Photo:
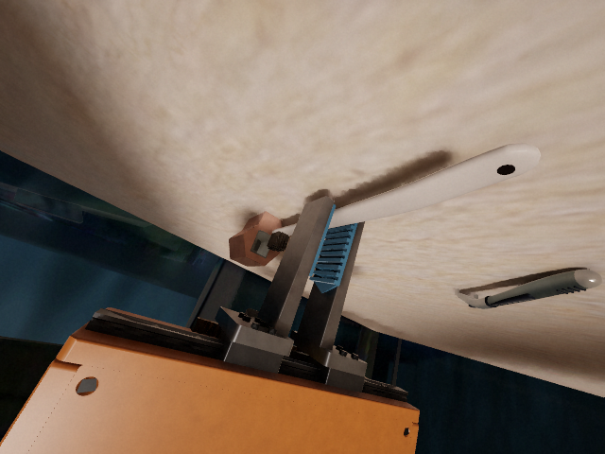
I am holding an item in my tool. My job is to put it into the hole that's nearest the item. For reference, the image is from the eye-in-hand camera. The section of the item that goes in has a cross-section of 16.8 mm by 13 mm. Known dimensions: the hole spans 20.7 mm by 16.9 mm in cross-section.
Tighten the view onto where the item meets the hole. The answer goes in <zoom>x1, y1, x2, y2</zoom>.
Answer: <zoom>220, 200, 320, 300</zoom>
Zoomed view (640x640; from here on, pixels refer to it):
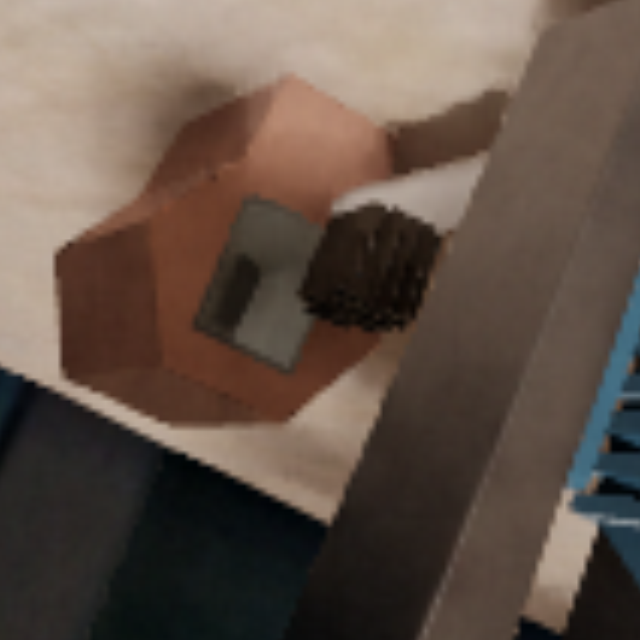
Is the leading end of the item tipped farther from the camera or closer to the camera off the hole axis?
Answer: farther
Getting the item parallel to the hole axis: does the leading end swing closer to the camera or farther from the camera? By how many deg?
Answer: closer, 3°
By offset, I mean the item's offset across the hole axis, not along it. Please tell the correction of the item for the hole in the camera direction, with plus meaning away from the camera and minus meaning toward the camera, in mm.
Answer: -1.5 mm
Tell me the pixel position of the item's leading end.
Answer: (340, 267)
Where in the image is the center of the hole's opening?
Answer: (271, 283)
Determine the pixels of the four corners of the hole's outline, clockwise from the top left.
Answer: (251, 196), (342, 247), (292, 369), (195, 321)
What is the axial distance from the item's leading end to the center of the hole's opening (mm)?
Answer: 19.7 mm
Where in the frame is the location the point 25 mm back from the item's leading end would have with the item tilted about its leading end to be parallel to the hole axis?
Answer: (431, 248)
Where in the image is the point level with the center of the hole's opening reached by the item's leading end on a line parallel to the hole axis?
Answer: (280, 280)
